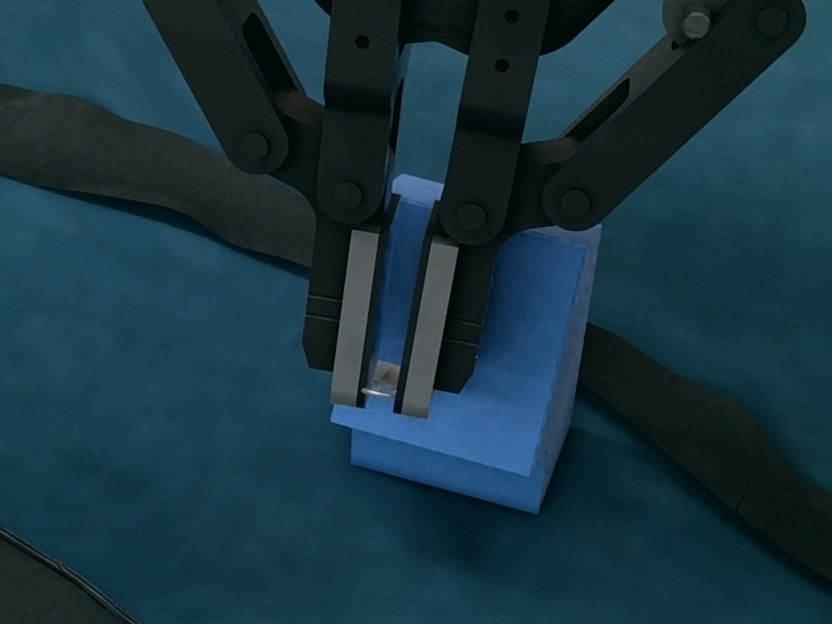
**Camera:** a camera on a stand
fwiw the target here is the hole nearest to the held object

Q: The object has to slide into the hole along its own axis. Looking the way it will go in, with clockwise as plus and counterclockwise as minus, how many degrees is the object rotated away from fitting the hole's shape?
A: -3°
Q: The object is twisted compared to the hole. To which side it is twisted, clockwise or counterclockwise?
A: Counterclockwise
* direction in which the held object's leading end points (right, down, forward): [0.05, -0.02, 1.00]
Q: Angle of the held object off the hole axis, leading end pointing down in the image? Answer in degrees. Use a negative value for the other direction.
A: 12
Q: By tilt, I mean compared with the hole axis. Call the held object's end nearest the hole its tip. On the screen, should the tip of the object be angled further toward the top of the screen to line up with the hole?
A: Yes
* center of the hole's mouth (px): (401,379)
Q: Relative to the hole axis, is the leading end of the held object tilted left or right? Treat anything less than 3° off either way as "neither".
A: left
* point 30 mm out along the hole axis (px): (368,419)
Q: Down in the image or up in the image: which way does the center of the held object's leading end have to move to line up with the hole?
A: down
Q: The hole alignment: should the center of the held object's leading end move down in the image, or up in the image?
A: down
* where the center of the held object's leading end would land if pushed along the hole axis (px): (401,371)
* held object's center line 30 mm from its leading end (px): (379,394)
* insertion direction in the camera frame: [0.21, -0.23, 0.95]
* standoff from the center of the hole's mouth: 10.8 mm
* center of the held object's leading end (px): (389,385)
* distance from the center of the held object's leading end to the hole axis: 1.7 mm
